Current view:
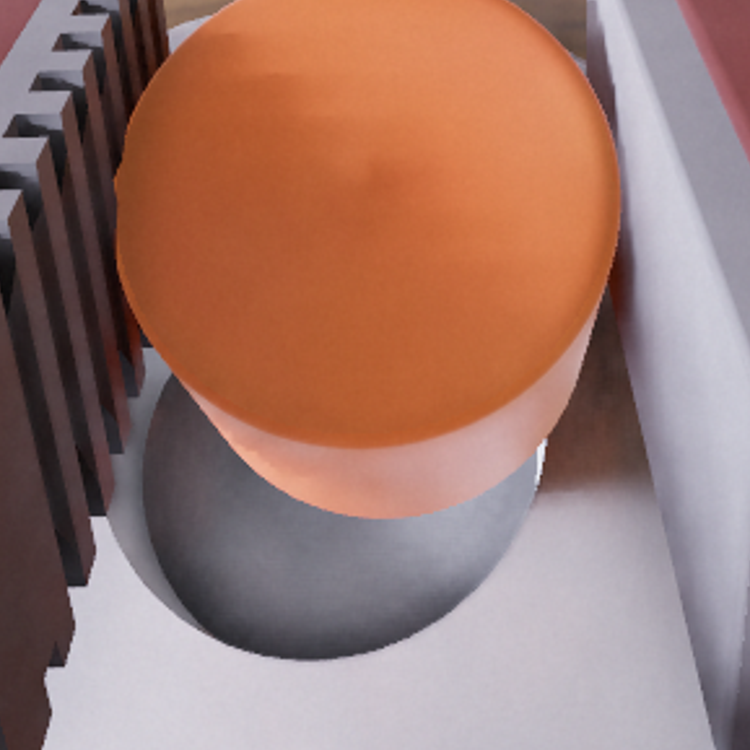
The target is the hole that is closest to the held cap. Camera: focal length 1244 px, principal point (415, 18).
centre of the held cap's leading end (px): (387, 306)
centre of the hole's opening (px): (319, 406)
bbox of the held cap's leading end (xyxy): [191, 125, 586, 518]
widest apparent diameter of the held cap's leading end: 399 px
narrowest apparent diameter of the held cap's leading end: 390 px
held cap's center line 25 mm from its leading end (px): (363, 171)
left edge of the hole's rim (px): (95, 477)
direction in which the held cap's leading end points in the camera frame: [0.03, 0.48, 0.88]
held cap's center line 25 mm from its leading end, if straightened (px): (359, 148)
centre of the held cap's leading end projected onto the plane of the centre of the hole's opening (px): (391, 327)

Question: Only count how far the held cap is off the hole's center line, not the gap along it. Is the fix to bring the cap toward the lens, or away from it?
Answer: Toward the lens, 3.9 mm.

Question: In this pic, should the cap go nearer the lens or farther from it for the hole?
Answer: Nearer

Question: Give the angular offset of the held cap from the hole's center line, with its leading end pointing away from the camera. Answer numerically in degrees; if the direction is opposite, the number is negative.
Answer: 3

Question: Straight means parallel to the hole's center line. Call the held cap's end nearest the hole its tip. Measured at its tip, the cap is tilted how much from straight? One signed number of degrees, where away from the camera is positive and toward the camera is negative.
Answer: +3°
